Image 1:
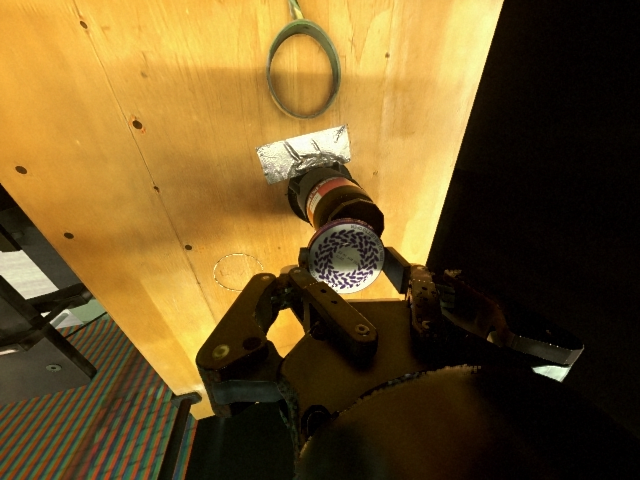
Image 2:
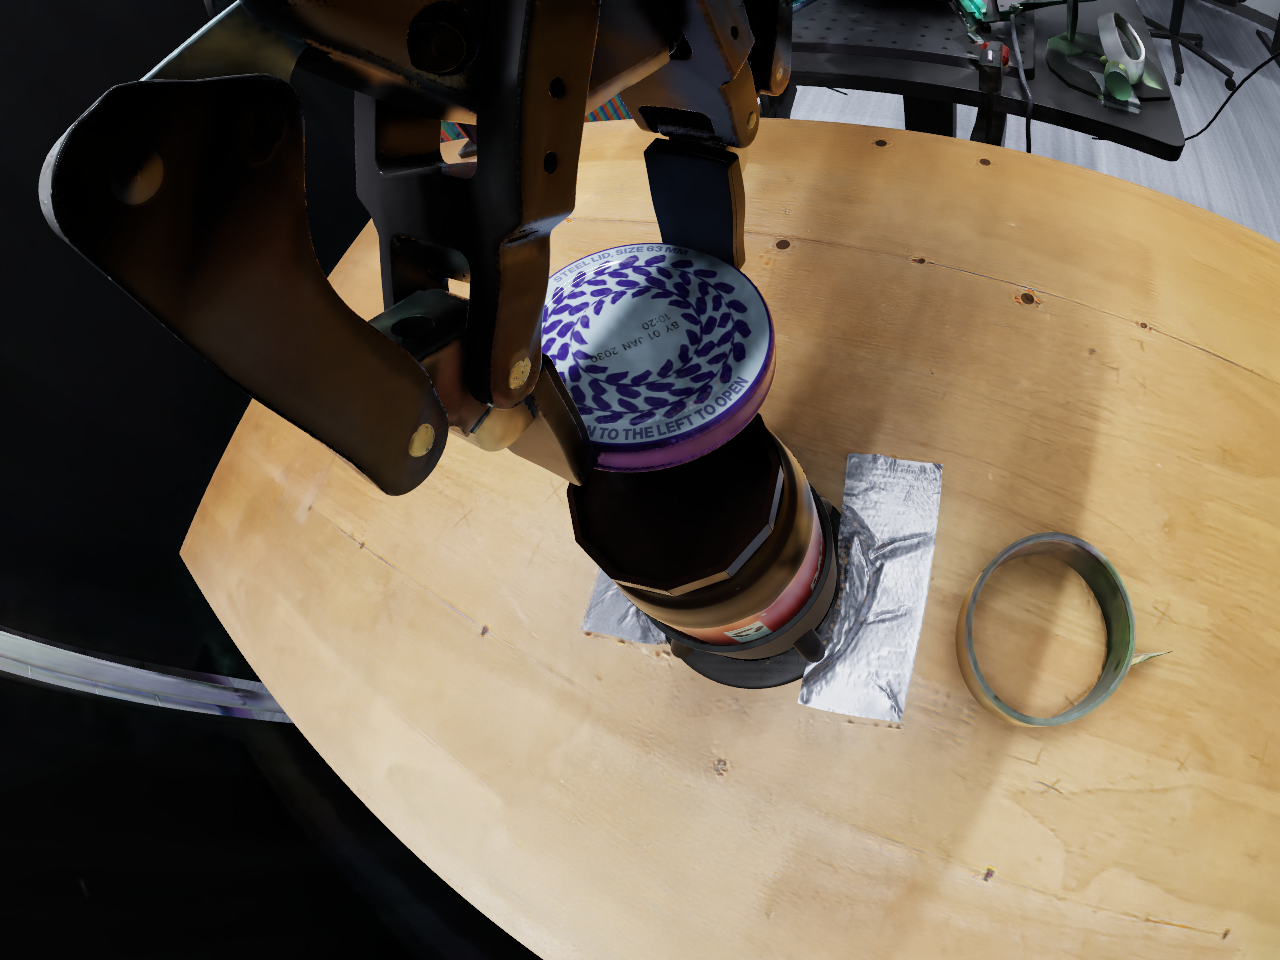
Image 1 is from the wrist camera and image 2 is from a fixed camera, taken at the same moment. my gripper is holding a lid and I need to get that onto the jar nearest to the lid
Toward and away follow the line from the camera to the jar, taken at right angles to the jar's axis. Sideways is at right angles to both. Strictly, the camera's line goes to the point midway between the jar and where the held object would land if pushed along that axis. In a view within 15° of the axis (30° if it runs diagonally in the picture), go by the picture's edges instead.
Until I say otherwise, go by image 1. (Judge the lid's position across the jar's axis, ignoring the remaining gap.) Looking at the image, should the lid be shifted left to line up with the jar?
No
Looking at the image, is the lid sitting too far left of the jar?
Yes
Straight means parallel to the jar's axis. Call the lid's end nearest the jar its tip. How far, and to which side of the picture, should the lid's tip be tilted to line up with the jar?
2° to the left
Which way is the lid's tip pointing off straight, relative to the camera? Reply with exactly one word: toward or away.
away
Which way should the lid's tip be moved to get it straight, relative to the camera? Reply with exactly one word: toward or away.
toward
